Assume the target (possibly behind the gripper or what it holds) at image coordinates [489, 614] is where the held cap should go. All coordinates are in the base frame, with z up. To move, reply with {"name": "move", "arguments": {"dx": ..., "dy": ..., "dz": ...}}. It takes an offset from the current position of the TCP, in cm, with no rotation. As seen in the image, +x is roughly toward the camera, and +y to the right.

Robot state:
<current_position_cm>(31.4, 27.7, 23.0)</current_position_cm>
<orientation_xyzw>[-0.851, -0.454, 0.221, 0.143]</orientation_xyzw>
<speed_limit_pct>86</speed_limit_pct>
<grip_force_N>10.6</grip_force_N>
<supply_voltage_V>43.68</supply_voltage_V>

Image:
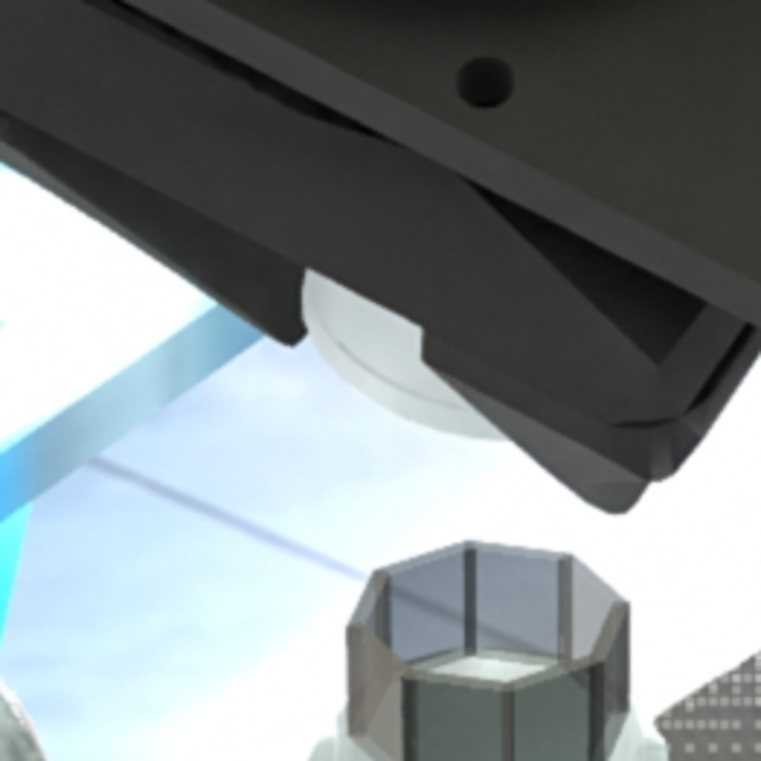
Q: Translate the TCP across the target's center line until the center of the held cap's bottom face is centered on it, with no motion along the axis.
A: {"name": "move", "arguments": {"dx": -0.1, "dy": 0.1, "dz": 0.0}}
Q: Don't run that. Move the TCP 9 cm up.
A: {"name": "move", "arguments": {"dx": 0.0, "dy": 0.0, "dz": 9.0}}
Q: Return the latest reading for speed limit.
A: 86%
